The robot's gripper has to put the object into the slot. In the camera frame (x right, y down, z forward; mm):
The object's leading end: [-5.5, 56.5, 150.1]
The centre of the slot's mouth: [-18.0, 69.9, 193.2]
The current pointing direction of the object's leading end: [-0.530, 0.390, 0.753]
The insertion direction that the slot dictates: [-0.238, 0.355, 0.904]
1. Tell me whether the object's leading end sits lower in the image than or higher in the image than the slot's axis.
Lower

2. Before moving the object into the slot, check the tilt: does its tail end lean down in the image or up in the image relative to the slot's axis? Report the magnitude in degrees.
Up, 5°

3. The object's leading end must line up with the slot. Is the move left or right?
Left

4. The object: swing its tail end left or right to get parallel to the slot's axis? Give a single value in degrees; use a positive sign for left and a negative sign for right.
18
